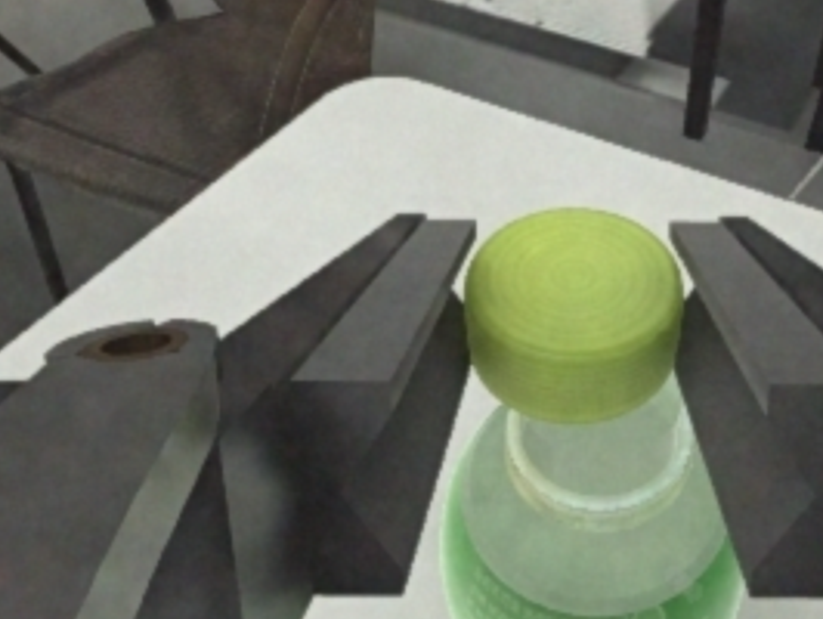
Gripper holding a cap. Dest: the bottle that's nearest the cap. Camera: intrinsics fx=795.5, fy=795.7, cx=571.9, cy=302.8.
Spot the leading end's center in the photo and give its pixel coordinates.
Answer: (573, 337)
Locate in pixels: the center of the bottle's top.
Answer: (600, 384)
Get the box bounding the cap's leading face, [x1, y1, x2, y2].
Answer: [468, 264, 678, 425]
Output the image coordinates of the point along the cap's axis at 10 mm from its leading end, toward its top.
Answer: (573, 290)
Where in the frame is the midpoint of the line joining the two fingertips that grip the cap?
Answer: (572, 282)
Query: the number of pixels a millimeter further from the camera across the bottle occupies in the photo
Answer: 5.4
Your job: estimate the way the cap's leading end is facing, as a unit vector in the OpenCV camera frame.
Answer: [0.00, 0.68, 0.73]
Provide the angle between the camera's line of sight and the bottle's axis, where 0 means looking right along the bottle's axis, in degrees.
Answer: 35
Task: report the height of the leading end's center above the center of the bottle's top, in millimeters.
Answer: 8.8
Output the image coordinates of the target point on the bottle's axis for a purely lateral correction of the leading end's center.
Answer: (602, 348)
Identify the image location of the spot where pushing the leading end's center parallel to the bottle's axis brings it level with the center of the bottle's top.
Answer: (573, 373)
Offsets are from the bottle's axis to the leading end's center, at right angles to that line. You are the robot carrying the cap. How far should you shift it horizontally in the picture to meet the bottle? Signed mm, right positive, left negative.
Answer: +4.2 mm
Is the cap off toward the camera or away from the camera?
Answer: away from the camera
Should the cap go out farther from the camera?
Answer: No
